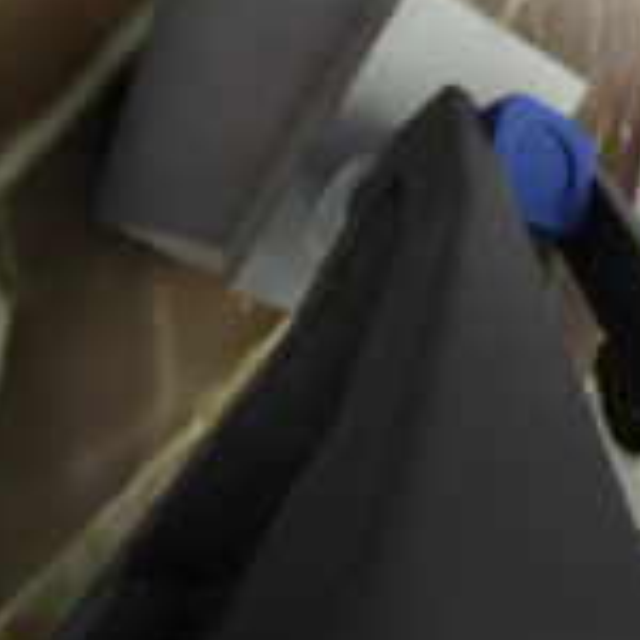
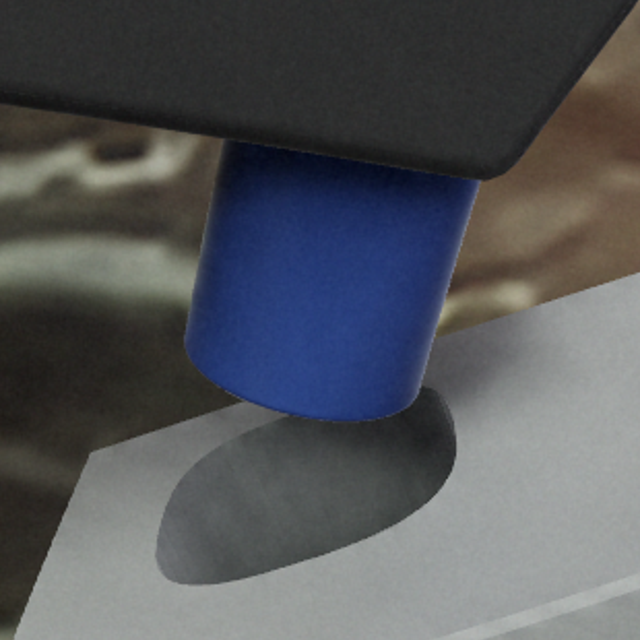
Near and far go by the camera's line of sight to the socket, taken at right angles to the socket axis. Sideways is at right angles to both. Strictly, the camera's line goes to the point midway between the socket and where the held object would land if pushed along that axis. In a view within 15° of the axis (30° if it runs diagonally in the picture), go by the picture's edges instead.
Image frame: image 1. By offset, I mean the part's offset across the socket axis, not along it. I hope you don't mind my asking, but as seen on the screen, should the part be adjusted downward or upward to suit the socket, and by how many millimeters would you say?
Downward, 3 mm

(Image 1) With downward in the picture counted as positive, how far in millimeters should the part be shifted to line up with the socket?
+3 mm

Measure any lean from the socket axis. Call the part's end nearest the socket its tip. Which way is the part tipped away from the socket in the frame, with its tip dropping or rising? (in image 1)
dropping

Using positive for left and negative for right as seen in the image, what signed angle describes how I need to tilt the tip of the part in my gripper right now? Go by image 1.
-18°

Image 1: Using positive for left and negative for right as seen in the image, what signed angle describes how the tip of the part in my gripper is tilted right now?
18°

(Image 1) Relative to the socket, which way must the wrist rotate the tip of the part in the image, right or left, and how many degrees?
Right, 18 degrees
